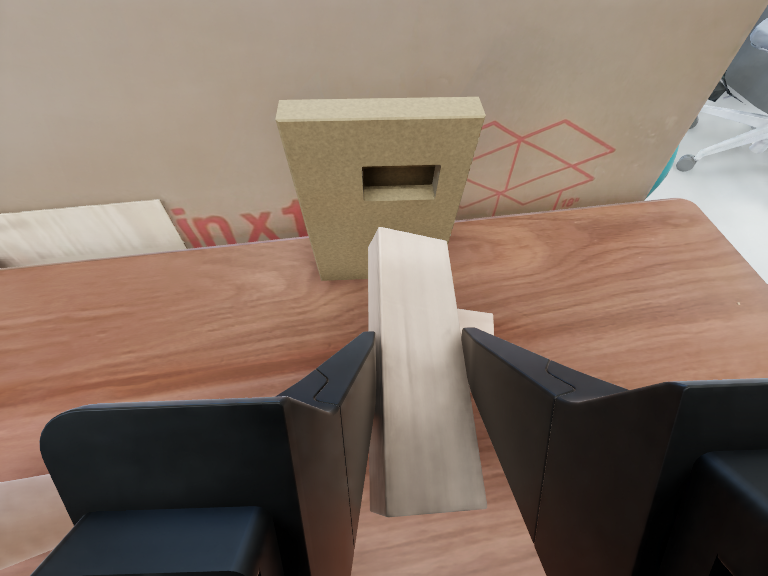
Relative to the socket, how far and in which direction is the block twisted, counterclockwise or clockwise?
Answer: It's twisted 18.7° clockwise.

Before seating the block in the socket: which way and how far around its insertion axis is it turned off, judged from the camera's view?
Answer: clockwise 18.7°

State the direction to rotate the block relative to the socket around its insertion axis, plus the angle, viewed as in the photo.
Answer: counterclockwise, 18.7°

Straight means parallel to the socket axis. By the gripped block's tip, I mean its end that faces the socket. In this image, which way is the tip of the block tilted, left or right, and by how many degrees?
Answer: Right, 1.7 degrees

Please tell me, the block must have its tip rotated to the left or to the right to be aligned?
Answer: To the left.

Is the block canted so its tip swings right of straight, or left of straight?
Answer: Right
